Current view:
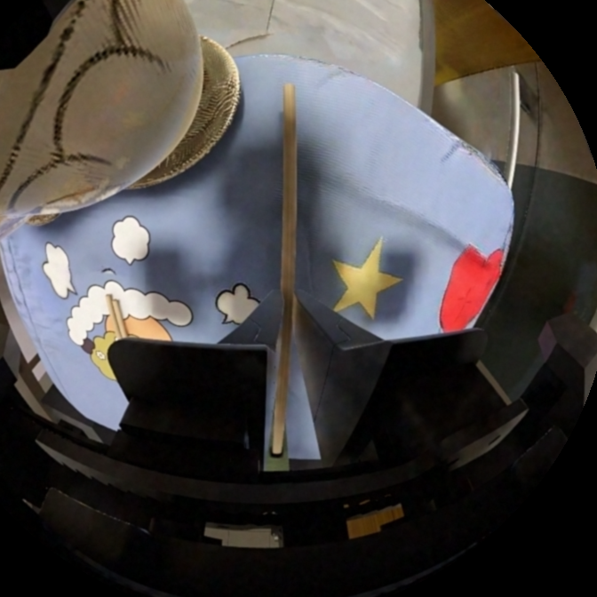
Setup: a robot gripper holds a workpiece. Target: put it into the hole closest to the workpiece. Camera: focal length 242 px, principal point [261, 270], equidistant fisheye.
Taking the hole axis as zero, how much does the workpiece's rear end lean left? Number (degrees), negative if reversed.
7
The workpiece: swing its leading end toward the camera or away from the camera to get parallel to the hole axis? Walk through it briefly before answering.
If it were straight, the workpiece would be seen about 24° from end-on
It's seen about 30° from end-on
Its rear end leans 30 - 24 = 6° away from the camera, so its leading end points toward the camera
Answer: away
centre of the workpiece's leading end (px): [276, 450]
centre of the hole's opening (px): [276, 452]
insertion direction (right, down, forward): [-0.08, 0.91, 0.41]
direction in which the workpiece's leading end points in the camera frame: [0.00, 0.96, 0.29]
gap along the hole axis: 1.5 mm
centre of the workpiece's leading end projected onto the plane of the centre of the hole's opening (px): [276, 451]
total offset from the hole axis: 0.7 mm
